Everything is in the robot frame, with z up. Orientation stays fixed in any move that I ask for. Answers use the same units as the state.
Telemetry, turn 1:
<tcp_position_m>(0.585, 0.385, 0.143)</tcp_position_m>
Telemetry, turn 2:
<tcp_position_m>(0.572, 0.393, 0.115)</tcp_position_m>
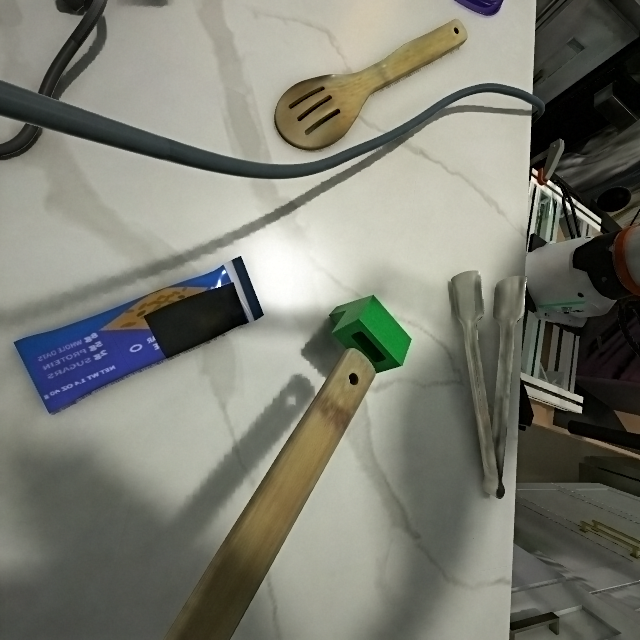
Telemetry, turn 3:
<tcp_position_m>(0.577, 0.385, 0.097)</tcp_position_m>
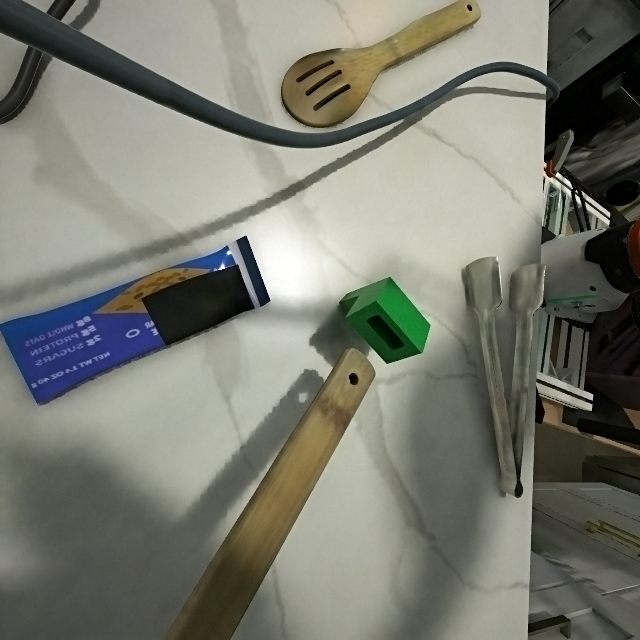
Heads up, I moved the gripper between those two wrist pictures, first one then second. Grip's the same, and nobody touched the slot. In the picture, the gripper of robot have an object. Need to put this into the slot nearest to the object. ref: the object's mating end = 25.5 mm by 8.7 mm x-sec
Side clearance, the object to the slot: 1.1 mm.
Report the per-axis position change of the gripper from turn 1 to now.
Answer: (-0.008, 0.000, -0.046)

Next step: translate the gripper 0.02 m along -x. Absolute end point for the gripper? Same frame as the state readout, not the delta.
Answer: (0.557, 0.385, 0.097)
